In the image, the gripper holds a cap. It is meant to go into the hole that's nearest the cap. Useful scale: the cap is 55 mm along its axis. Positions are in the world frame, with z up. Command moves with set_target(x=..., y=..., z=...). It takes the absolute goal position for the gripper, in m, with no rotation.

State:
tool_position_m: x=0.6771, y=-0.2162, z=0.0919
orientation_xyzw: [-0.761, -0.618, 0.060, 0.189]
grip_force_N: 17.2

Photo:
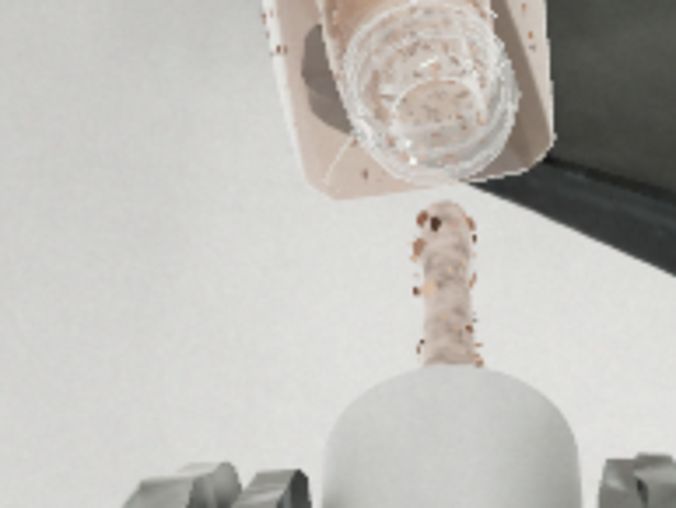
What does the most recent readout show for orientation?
[-0.761, -0.618, 0.060, 0.189]
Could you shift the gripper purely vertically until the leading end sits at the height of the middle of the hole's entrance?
set_target(x=0.6771, y=-0.2162, z=0.0781)
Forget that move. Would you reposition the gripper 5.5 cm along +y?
set_target(x=0.6771, y=-0.1612, z=0.0919)
